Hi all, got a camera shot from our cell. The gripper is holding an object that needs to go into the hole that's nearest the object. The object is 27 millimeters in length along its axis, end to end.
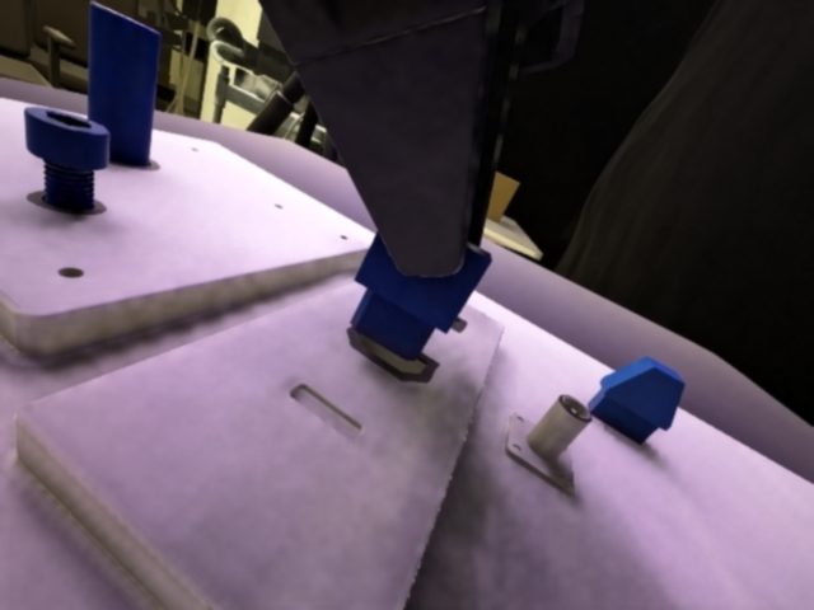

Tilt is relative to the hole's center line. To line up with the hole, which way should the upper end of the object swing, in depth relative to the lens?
Toward the lens
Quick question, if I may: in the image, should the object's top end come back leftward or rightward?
It should come back 3° leftward.
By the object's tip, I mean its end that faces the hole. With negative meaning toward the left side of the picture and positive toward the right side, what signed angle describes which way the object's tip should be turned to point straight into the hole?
+3°
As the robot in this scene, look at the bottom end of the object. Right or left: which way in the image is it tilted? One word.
left
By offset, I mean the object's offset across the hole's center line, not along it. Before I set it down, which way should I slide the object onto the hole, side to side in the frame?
Right
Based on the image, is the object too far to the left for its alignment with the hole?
Yes
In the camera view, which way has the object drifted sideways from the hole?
To the left
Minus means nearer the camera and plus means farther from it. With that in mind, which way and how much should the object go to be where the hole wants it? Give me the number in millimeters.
+6.4 mm
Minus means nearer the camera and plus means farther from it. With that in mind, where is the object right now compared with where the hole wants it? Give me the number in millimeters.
-6.4 mm
